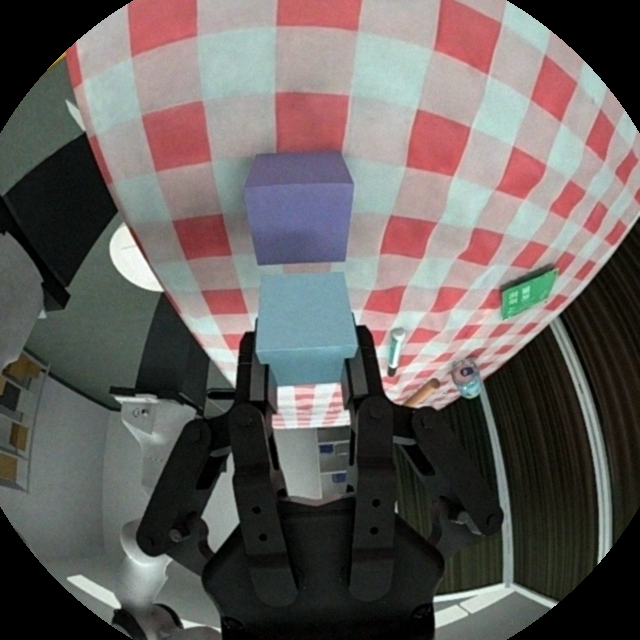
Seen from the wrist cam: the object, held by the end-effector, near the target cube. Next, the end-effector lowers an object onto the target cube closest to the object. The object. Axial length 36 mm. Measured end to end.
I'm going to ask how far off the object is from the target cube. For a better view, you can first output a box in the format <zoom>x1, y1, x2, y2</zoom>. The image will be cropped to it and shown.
<zoom>140, 70, 470, 400</zoom>
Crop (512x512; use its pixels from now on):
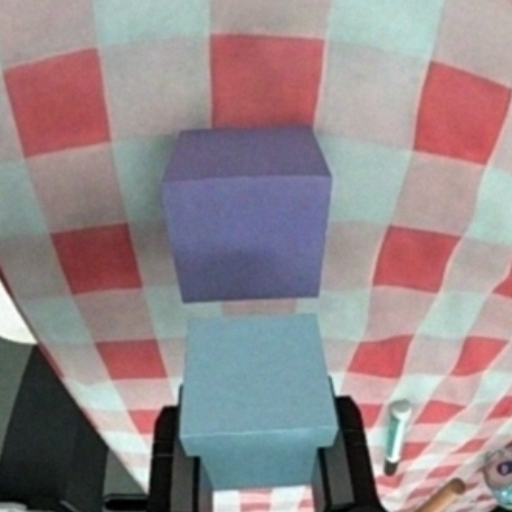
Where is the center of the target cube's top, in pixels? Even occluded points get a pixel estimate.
[248, 246]
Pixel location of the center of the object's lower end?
[253, 355]
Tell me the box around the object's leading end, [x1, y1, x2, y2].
[188, 312, 316, 391]
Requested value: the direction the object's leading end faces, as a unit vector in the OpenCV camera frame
[-0.08, -0.82, 0.56]
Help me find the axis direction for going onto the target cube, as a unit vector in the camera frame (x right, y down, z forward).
[-0.07, -0.83, 0.55]
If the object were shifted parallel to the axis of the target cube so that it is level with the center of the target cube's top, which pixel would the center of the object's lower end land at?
[250, 286]
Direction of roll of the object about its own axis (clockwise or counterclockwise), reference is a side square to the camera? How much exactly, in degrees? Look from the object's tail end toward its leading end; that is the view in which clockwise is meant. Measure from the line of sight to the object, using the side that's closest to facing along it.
clockwise, 1 degree
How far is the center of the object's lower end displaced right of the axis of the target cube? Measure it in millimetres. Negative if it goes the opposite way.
0.4
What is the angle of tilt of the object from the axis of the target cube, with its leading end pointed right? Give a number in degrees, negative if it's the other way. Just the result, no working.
-1
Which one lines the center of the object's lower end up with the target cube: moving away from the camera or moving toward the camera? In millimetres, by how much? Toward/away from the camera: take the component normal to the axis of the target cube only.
toward, 17.6 mm
